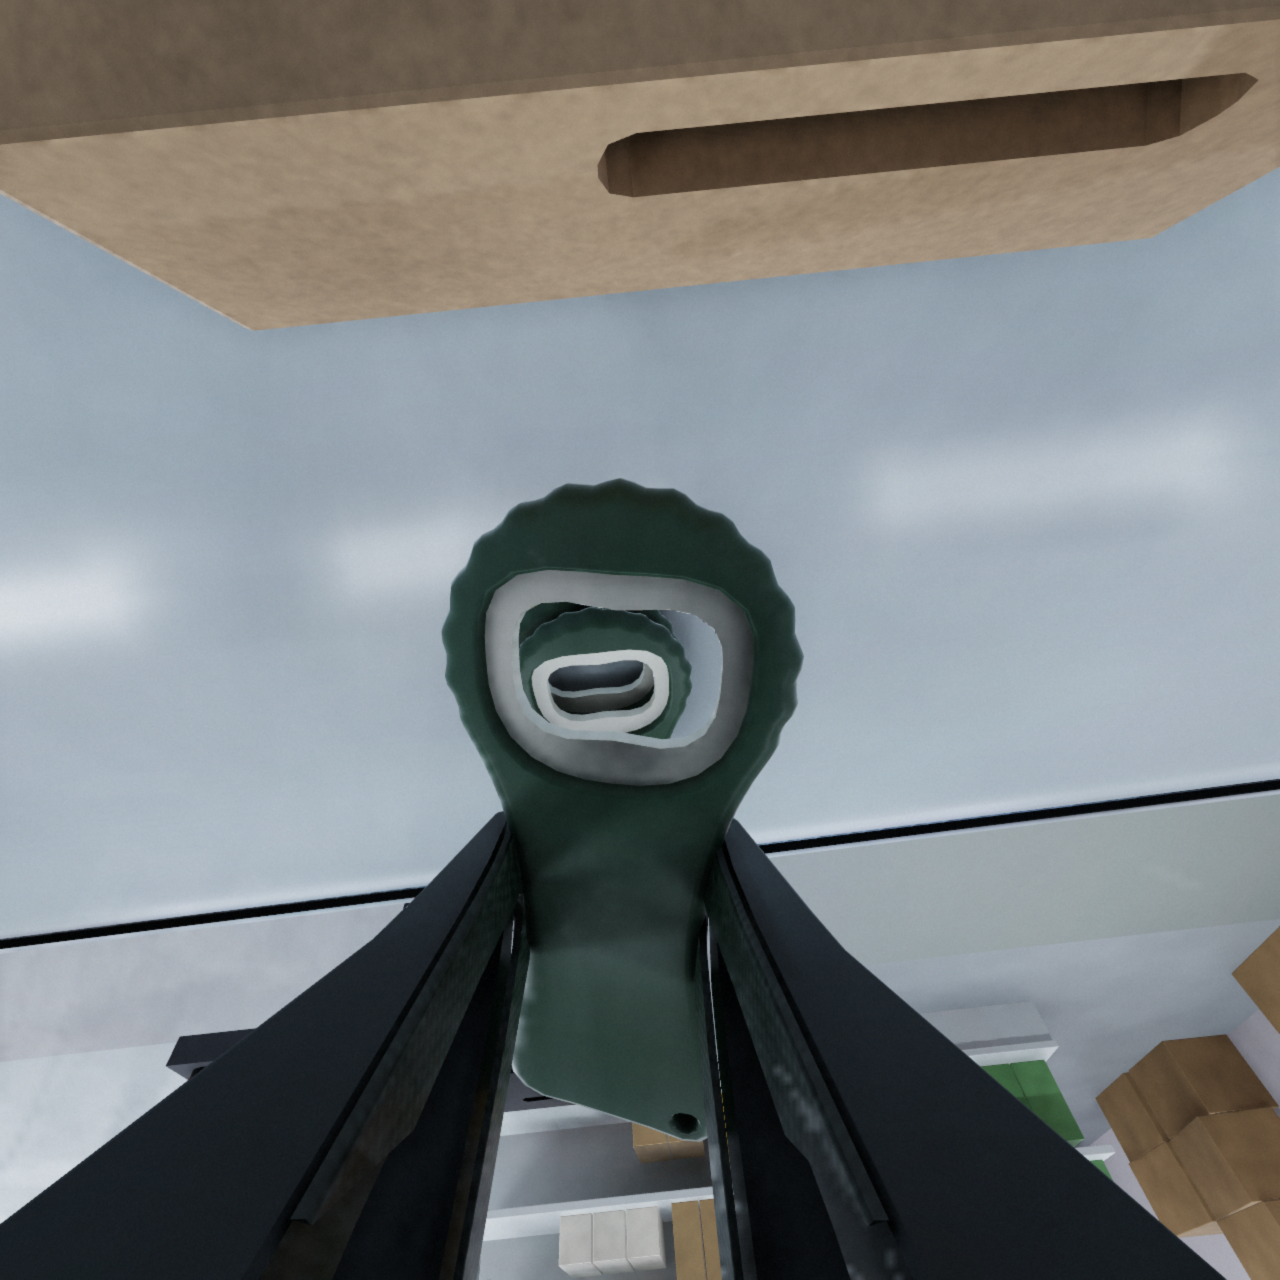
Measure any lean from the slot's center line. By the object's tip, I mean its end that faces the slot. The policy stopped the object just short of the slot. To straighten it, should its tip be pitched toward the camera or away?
Its tip should be pitched away from the camera.

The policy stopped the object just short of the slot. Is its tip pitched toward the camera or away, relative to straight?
Its tip is pitched toward the camera.

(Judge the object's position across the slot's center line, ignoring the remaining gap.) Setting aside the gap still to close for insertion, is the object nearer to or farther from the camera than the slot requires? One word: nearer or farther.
farther

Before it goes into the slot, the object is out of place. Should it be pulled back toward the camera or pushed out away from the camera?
Pulled back

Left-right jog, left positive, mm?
-28.5 mm

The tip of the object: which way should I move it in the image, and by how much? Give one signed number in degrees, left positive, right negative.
8°
